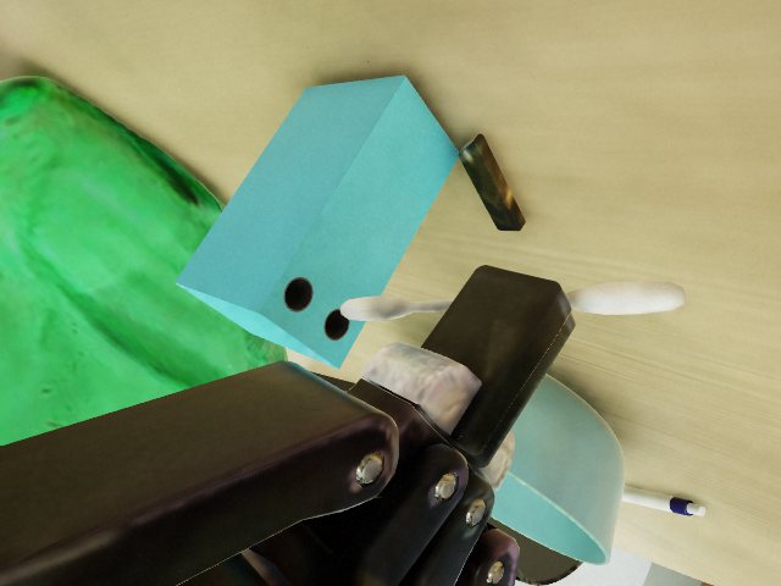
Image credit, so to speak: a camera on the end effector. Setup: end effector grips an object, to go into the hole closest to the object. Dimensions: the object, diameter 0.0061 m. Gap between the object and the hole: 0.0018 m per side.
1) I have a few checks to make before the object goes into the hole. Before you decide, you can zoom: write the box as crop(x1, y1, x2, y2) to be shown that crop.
crop(250, 190, 480, 420)
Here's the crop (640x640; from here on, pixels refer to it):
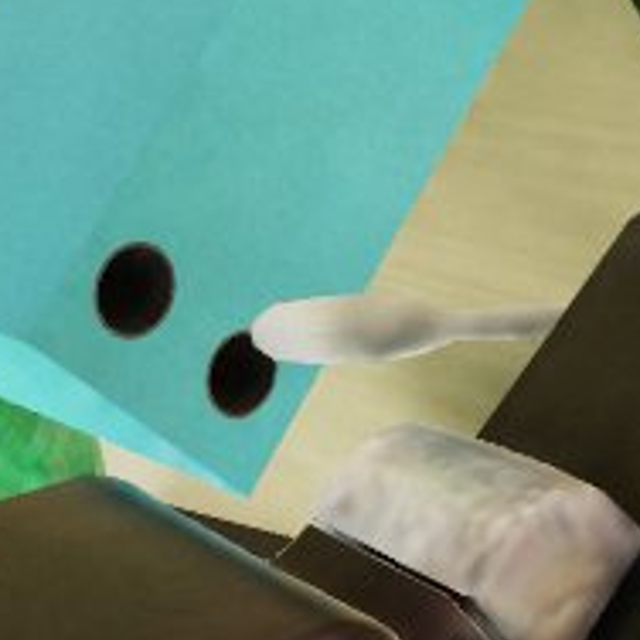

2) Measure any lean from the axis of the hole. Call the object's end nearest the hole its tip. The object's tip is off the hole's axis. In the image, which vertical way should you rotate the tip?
Up

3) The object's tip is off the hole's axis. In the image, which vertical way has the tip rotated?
Down

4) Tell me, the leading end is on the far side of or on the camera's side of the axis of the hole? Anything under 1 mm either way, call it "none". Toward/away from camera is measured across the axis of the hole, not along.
camera's side

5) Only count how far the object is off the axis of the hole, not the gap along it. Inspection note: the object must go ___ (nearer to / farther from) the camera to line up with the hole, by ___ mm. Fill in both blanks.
Farther from, 6.0 mm

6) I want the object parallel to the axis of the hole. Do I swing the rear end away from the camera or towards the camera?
towards

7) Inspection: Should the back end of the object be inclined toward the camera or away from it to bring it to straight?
The back end should be inclined 6° toward the camera.

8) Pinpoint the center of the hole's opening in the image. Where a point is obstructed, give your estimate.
x=135, y=290

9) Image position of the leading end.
x=258, y=333

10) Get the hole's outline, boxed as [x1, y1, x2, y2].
[97, 246, 172, 334]

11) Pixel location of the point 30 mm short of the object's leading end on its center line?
x=531, y=321

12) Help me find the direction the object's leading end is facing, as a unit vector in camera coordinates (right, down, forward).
[-0.80, 0.05, 0.59]

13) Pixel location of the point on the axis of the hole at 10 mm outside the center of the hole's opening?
x=191, y=307

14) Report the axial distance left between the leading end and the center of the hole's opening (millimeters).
28.0 mm

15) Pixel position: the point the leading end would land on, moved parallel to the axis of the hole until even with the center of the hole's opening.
x=90, y=282
